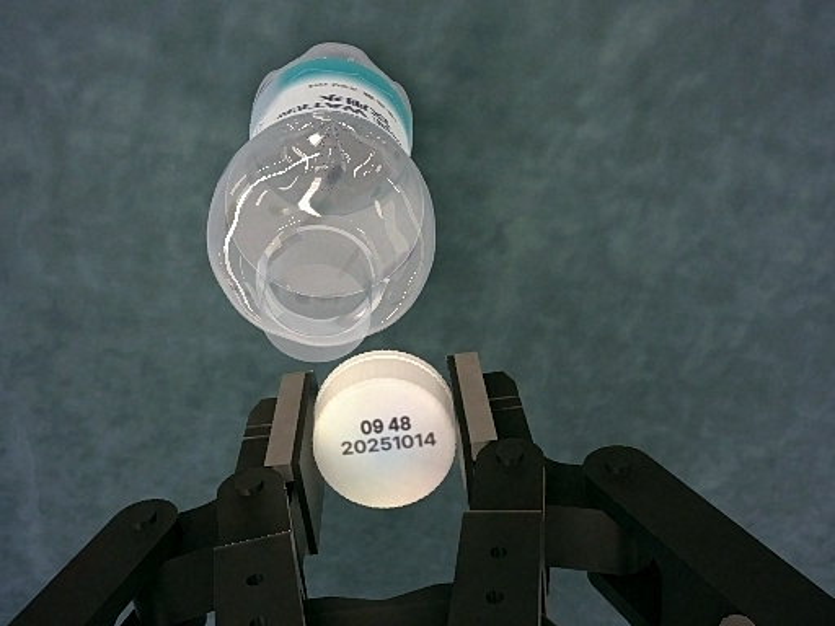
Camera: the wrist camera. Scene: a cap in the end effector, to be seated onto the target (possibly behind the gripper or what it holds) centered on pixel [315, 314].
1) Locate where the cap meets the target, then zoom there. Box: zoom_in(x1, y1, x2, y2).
zoom_in(150, 110, 570, 530)
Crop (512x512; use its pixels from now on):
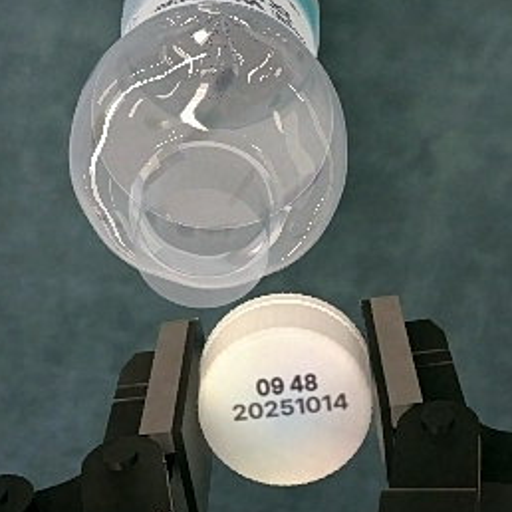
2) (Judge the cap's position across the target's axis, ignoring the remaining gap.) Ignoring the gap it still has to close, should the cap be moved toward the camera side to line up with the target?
Yes
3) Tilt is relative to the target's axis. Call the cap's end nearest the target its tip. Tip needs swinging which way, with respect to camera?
Toward the camera.
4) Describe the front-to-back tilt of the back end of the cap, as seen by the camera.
Leaning toward the camera
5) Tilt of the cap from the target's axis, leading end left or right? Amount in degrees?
2 degrees right
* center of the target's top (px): (201, 249)
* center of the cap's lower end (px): (285, 373)
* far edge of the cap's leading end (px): (283, 450)
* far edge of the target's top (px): (201, 308)
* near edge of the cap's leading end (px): (288, 292)
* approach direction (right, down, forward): [-0.06, -0.46, 0.89]
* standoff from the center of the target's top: 17.7 mm
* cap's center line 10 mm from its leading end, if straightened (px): (287, 406)
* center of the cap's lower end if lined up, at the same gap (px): (197, 297)
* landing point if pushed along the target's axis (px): (283, 321)
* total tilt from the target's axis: 10 degrees
